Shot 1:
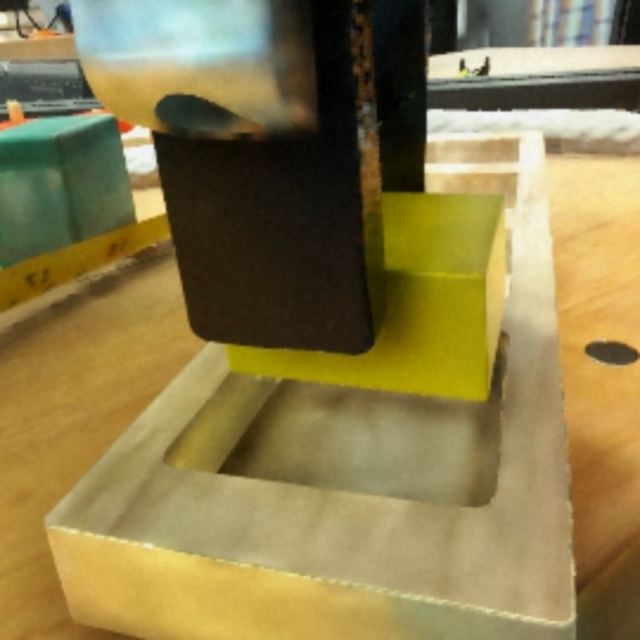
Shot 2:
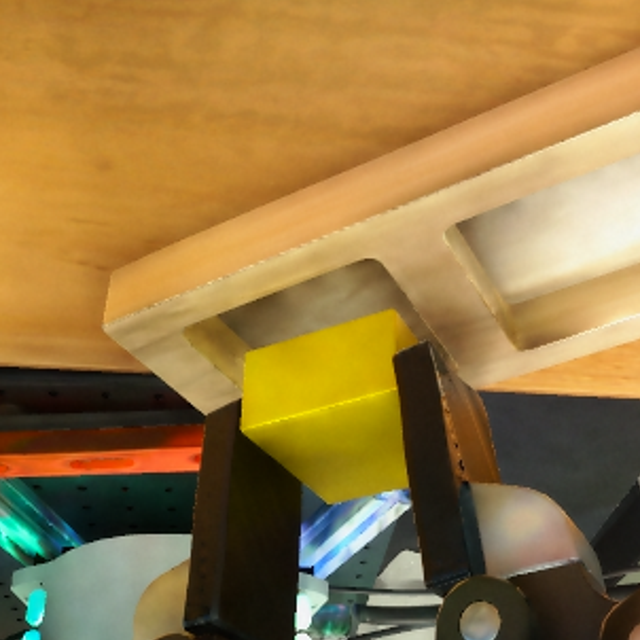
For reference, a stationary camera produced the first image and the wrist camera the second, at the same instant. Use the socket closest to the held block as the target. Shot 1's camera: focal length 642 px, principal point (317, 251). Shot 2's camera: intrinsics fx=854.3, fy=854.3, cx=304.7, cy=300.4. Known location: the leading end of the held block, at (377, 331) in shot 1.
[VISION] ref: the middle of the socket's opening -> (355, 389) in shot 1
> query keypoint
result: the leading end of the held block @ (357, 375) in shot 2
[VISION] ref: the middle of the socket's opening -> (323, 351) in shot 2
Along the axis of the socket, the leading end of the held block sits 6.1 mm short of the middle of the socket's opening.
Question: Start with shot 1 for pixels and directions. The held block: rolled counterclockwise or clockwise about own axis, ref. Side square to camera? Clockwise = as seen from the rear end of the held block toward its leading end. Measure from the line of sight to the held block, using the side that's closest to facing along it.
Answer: Clockwise
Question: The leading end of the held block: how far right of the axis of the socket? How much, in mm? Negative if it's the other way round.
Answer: +3.6
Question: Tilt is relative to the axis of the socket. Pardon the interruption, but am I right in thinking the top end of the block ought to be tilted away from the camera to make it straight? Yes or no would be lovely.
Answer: Yes
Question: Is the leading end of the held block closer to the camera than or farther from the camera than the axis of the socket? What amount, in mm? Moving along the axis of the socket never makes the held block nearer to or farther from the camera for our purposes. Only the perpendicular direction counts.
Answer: Farther, 4.7 mm
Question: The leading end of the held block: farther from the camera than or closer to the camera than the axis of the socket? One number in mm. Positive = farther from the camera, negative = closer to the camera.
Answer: +4.7
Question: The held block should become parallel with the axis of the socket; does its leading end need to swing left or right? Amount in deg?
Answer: 0°
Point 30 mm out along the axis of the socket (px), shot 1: (338, 172)
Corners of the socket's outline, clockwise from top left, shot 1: (275, 316), (509, 331), (494, 516), (154, 465)
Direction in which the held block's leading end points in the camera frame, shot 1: [0.09, 0.92, 0.37]
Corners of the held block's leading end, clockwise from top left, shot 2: (244, 351), (394, 305), (462, 398), (328, 432)
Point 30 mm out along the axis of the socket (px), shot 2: (329, 501)
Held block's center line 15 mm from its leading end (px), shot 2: (360, 450)
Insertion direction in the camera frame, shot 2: [-0.02, -0.78, 0.63]
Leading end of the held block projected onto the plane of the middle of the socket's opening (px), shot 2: (355, 348)
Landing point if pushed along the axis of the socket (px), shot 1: (380, 369)
